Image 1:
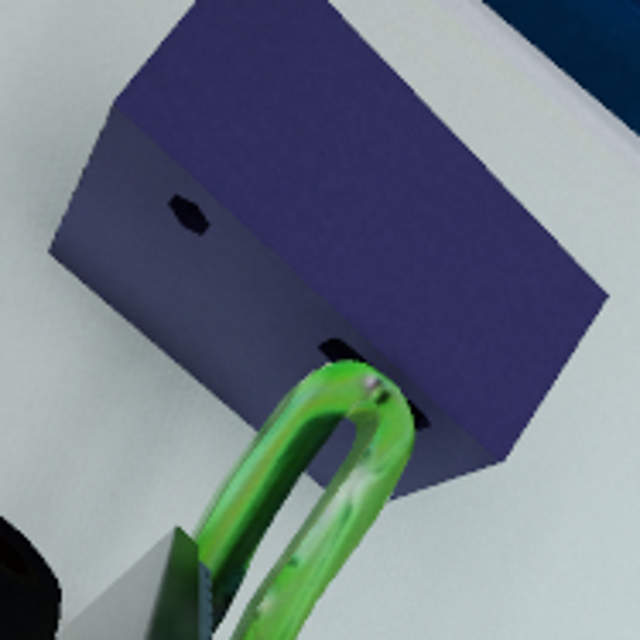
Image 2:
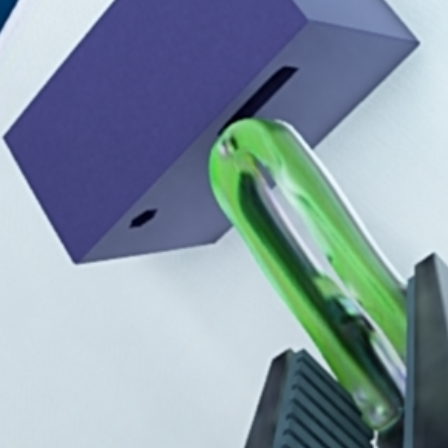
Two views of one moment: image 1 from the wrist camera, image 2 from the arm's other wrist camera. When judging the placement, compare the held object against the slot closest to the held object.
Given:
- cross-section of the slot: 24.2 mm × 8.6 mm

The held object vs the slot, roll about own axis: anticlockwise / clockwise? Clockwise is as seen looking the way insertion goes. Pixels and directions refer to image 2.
Anticlockwise
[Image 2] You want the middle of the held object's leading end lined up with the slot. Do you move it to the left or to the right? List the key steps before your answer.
Leading end at [232, 132], slot at [256, 102]
Gap along the axis ≈ 6.3 mm
Pushed straight in, it lands at [216, 109]
Its miss has a component of 36.5 px to the left
Scale that way ≈ 4.55 px/mm
Offset = 36.5 / 4.55 = 8.0 mm
Final answer: Right
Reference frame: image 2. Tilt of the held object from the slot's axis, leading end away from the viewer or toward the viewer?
Away
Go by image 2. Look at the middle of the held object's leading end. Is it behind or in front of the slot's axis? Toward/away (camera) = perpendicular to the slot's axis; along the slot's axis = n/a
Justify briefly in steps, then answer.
Image 2: leading end at [232, 132], slot at [256, 102]
Image 1: leading end at [378, 382], slot at [375, 385]
Let g be the gap along the axis, d the offset away from image 2's camera, and s the offset to the right in image 2
s ≈ -8.0 mm
In image 2 it looks 2.1 mm out along the axis: 0.93 g + 0.37 d + 0.01 s = 2.1
In image 1 it looks 0.1 mm across the axis (right is positive): -0.64 d + 0.77 s = 0.1
Solving: g = 6.2 mm, d = -9.8 mm
Final answer: In front
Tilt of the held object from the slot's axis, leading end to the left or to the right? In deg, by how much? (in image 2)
1° right
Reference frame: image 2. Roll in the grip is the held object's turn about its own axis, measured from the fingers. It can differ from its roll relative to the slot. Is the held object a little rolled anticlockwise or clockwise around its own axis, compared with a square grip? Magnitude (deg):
10° anticlockwise
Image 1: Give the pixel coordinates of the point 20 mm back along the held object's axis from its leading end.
[318, 474]
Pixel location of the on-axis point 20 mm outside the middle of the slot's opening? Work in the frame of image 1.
[317, 470]
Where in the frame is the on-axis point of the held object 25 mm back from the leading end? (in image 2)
[294, 225]
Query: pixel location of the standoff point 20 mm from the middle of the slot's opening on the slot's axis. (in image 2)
[306, 171]
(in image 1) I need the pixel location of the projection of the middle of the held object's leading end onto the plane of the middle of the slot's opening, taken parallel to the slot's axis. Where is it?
[397, 354]
